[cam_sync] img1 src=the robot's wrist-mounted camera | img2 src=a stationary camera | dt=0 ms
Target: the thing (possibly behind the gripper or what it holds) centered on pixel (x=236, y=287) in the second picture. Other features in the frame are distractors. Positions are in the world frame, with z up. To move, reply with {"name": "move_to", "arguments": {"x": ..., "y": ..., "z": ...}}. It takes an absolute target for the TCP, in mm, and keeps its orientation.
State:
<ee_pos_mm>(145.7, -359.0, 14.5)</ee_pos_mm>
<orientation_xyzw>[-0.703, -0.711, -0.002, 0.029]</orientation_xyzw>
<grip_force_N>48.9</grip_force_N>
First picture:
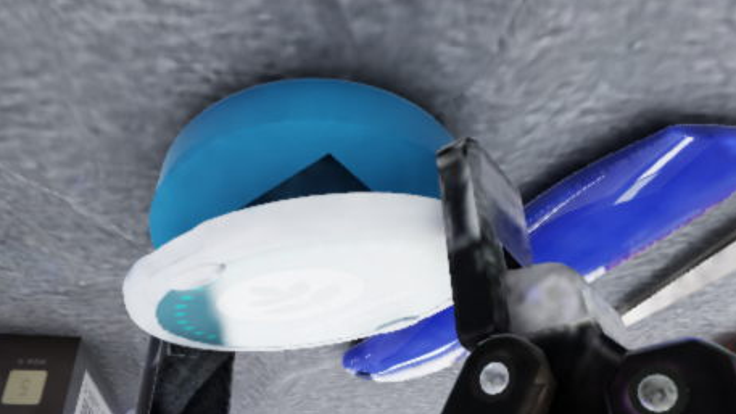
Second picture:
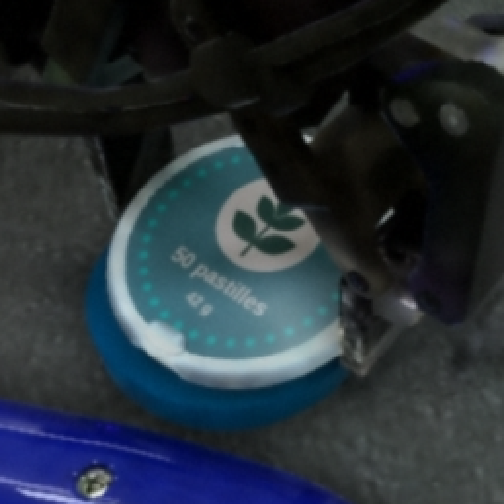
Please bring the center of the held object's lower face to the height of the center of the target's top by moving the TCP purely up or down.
{"name": "move_to", "arguments": {"x": 145.7, "y": -359.0, "z": 0.9}}
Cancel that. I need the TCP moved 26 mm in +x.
{"name": "move_to", "arguments": {"x": 171.7, "y": -359.0, "z": 14.5}}
